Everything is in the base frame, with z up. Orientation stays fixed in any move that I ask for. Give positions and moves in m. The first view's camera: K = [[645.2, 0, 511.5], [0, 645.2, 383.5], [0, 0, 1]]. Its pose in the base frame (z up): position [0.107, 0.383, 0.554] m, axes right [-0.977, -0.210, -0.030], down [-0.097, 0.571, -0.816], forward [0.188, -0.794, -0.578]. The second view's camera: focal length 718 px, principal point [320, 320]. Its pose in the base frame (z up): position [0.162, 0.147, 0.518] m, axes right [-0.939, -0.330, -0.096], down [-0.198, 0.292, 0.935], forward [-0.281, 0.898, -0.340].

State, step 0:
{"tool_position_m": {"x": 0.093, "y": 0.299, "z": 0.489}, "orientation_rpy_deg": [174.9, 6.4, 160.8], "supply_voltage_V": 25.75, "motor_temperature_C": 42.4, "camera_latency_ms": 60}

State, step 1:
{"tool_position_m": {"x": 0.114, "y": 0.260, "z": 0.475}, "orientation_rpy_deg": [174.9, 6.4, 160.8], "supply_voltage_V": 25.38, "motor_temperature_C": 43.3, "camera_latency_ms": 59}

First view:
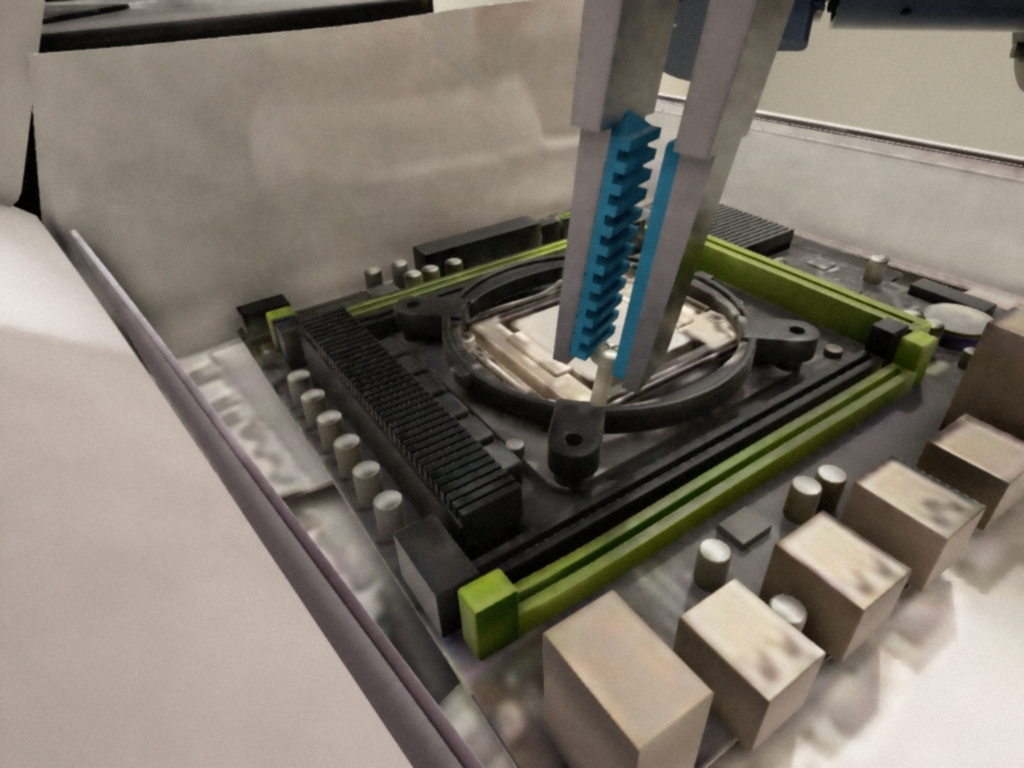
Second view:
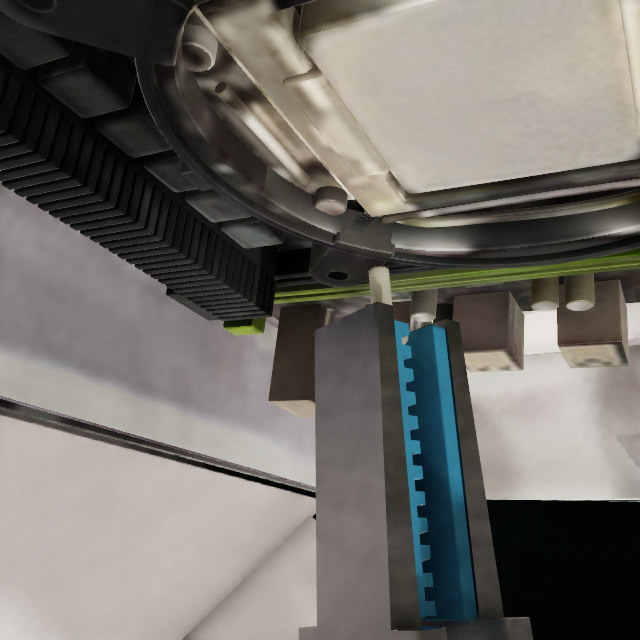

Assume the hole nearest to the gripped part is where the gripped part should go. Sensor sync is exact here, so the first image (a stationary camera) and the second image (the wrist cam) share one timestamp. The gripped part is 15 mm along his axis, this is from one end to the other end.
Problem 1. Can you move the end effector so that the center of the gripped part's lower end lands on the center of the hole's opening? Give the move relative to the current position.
{"x": 0.004, "y": 0.011, "z": -0.002}
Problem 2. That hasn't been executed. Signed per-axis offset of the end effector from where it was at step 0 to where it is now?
{"x": 0.021, "y": -0.039, "z": -0.014}
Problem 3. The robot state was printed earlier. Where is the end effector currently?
{"x": 0.114, "y": 0.260, "z": 0.475}
